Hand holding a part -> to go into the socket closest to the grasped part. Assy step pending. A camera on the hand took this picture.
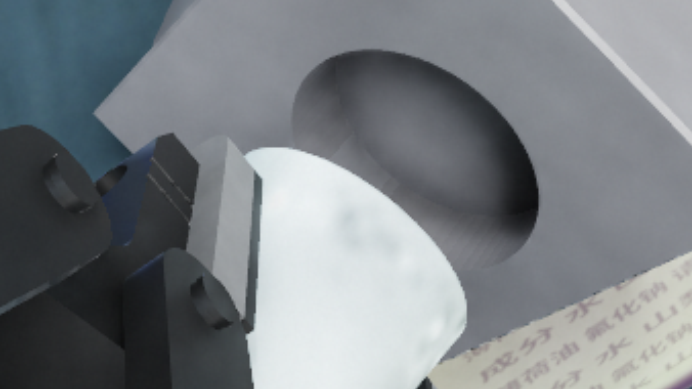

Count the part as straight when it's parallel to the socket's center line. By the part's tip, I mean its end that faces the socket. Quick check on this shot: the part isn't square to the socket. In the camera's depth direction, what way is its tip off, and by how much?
Toward the camera, 13°
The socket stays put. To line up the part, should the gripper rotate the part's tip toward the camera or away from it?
Rotate the tip 13° away from the camera.
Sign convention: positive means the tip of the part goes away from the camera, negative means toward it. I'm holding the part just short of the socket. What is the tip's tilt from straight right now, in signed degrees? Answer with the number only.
-13
